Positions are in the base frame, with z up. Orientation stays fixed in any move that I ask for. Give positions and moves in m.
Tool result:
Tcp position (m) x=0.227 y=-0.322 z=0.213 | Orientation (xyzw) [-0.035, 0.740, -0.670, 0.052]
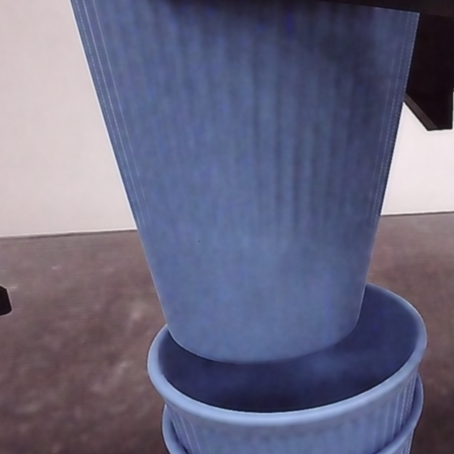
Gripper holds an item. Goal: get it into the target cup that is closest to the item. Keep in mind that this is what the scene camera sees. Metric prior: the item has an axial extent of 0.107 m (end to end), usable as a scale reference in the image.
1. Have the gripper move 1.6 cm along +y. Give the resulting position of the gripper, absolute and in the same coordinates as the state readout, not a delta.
x=0.227 y=-0.306 z=0.213
